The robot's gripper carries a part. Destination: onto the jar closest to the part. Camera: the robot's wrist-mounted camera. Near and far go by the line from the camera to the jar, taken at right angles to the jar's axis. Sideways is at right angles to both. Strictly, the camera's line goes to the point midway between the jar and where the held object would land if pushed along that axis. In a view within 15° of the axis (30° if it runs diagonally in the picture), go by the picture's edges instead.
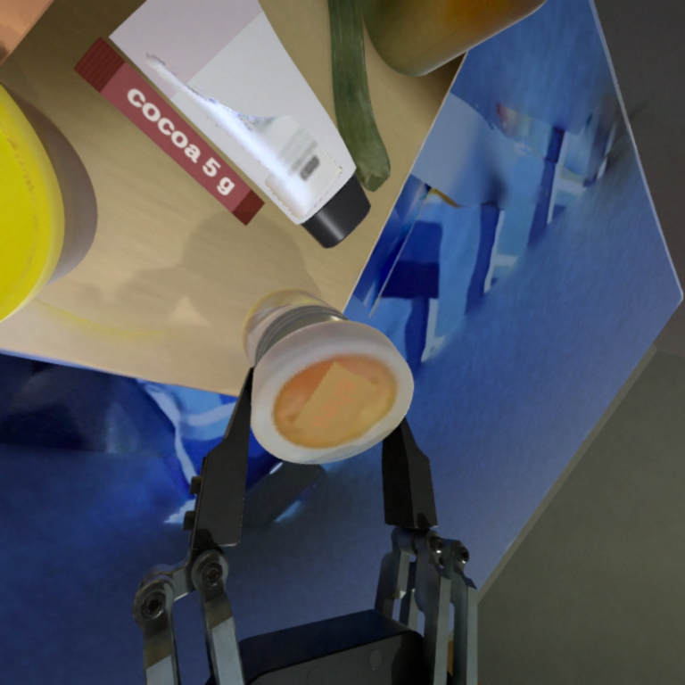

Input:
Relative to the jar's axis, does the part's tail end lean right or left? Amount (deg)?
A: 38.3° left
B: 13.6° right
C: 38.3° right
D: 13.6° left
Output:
D
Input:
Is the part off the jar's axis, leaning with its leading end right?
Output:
yes
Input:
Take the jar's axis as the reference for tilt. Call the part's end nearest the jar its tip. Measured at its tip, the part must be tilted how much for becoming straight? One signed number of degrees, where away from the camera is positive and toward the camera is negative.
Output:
+3.3°
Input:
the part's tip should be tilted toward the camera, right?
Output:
no
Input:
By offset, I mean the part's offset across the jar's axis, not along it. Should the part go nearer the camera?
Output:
No
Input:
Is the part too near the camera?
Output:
Yes
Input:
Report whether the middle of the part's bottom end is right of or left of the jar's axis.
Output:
left
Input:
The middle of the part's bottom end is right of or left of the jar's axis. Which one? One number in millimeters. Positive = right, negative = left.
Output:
-1.7
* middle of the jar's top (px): [316, 366]
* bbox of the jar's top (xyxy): [260, 312, 365, 413]
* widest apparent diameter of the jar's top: 113 px
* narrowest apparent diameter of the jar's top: 93 px
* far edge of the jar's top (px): [343, 398]
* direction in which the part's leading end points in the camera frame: [-0.27, -0.54, 0.80]
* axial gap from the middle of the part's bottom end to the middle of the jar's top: 29.5 mm
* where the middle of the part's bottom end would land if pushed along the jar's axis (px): [307, 359]
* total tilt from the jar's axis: 13.9°
